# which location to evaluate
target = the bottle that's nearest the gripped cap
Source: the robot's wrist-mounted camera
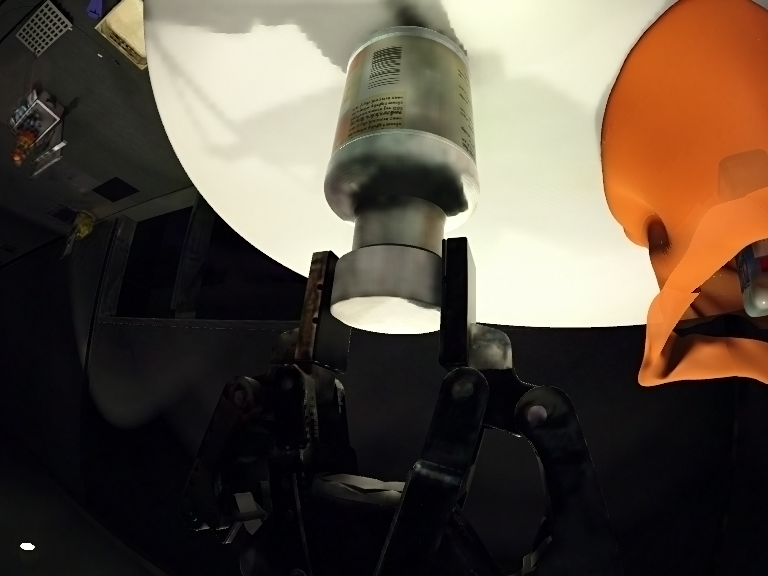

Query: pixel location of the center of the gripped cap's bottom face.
[394, 273]

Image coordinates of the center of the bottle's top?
[396, 261]

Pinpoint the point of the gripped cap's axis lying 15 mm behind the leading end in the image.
[391, 317]

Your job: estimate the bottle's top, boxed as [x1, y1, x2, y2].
[351, 243, 443, 275]

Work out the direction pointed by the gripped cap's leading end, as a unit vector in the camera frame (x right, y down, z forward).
[0.08, -0.93, 0.37]

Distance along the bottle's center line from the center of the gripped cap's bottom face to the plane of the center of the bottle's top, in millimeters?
4.5 mm

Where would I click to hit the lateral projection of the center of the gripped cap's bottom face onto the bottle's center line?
[396, 274]

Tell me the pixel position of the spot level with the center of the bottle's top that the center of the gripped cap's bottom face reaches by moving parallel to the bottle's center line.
[395, 261]

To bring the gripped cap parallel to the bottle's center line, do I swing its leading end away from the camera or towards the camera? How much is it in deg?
towards, 6 degrees

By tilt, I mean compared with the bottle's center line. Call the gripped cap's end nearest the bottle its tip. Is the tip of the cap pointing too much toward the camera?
No

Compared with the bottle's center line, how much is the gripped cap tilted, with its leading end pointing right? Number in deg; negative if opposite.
0

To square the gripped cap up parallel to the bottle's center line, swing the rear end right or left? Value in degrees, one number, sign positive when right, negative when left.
0
